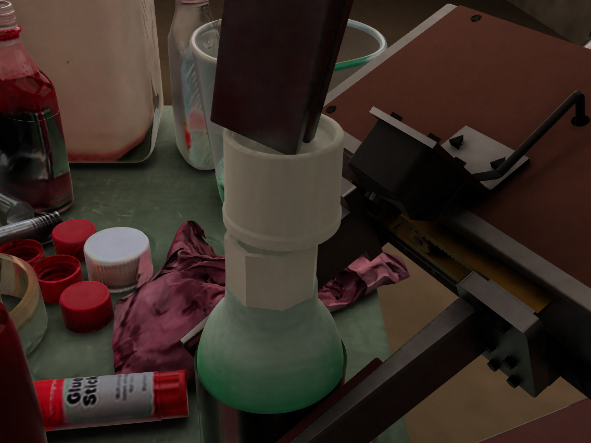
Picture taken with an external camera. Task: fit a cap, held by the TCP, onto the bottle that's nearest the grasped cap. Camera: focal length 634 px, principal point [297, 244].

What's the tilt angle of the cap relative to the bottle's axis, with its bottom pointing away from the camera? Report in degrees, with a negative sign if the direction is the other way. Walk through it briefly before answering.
Bottom at [282, 220]
10 mm back along its center line: [282, 187]
If it were straight, that would be at [282, 187]
The difference has a component of 0.1 px closer to the camera
At about 1.96 px/mm, that's 0.1 / 1.96 = 0.1 mm
Its top leans asin(0.1 / 10) = 1° that way, so its bottom points farther from the camera
Answer: 1
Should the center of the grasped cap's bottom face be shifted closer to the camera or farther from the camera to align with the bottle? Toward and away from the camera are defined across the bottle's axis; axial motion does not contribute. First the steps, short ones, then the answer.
Bottom at [282, 220], bottle at [272, 231]
Gap along the axis ≈ 2.9 mm
Pushed straight on, it lands at [281, 229]
Its miss has a component of 2.5 px farther from the camera
Scale that way ≈ 2.09 px/mm
Offset = 2.5 / 2.09 = 1.2 mm
Answer: Closer
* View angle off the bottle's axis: 56°
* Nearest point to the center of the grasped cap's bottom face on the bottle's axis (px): [272, 222]
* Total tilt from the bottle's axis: 0°
